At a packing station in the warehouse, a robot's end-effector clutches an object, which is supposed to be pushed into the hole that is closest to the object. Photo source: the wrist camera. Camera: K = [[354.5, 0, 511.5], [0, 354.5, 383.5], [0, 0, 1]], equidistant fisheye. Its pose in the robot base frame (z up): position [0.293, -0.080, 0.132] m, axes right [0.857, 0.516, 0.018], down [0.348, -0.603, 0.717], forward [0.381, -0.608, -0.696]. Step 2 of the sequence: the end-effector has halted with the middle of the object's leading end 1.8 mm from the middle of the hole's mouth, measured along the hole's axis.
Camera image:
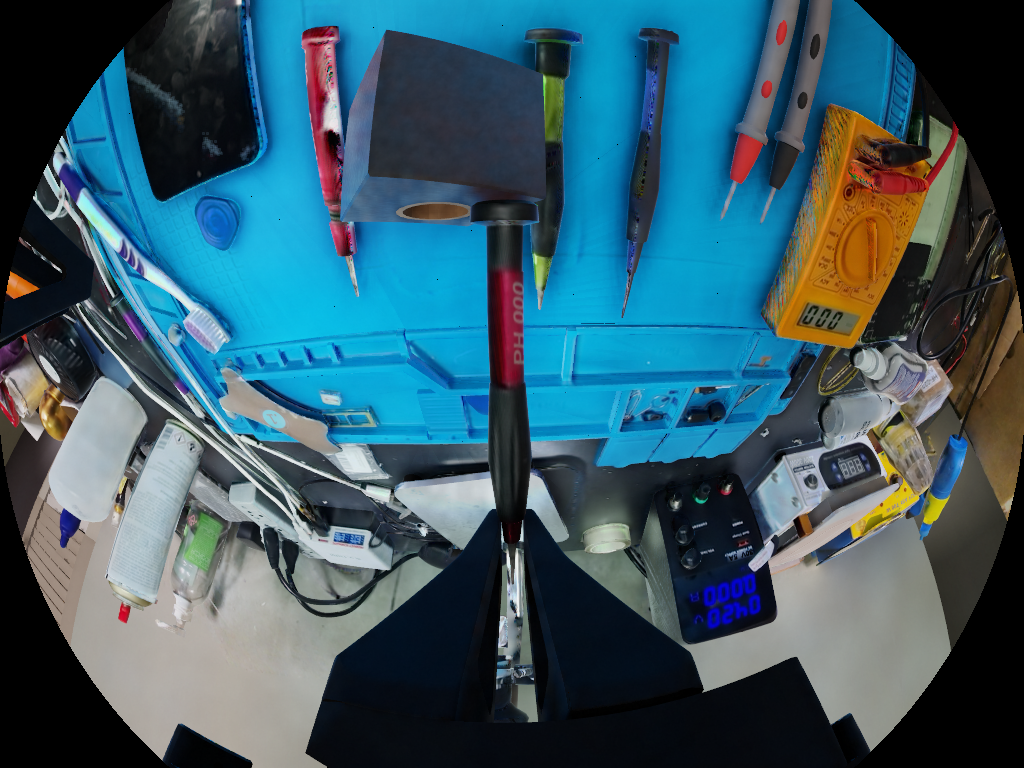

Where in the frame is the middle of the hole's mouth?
x=435, y=212

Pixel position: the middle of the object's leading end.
x=504, y=202

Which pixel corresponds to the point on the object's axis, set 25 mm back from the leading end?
x=506, y=314

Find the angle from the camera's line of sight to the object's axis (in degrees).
84

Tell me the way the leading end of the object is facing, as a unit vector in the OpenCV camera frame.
[-0.02, -0.92, -0.39]

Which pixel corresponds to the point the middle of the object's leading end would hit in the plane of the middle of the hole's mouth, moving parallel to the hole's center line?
x=504, y=195

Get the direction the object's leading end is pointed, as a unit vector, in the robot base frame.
[-0.48, 0.78, -0.39]

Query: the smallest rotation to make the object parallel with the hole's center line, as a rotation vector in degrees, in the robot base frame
[-7, -5, -1]

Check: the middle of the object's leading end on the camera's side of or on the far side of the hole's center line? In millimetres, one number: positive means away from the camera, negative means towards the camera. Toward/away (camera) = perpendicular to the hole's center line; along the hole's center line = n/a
-15

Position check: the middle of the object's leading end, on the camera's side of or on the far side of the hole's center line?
camera's side

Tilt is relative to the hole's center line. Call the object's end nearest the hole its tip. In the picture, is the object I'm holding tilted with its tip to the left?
Yes

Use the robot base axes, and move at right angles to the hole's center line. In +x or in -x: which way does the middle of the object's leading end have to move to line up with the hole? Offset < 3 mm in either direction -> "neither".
-x

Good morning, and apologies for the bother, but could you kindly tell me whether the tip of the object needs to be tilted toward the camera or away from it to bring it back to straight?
Away

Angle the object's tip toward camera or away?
away
